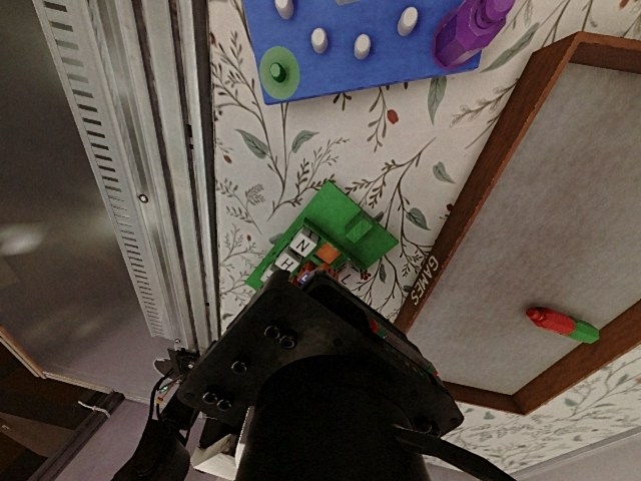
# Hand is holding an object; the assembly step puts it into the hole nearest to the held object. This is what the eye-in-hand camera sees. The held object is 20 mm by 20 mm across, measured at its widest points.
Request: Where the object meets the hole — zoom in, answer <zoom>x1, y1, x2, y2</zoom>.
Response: <zoom>260, 210, 370, 320</zoom>
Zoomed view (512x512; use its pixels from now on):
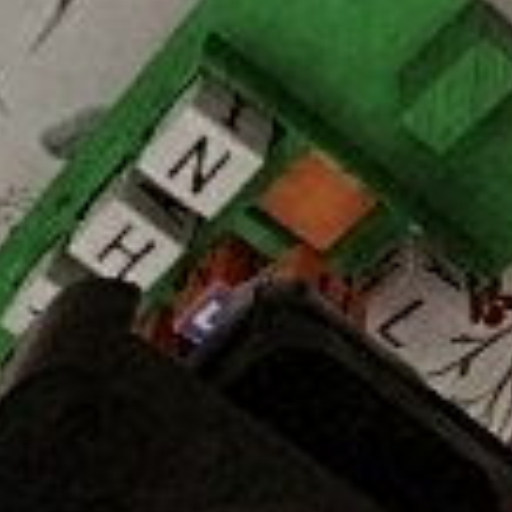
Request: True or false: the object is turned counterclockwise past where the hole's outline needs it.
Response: False
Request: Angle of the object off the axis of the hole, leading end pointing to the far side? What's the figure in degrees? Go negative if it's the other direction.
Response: -2
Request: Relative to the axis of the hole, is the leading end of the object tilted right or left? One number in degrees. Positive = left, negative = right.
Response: -2
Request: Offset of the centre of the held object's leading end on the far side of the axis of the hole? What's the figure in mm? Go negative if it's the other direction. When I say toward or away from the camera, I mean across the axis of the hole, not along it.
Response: 0
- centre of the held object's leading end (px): (301,297)
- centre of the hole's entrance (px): (314,211)
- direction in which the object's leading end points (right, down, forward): [0.15, -0.49, 0.86]
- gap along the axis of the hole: 32 mm
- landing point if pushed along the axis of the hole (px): (314,211)
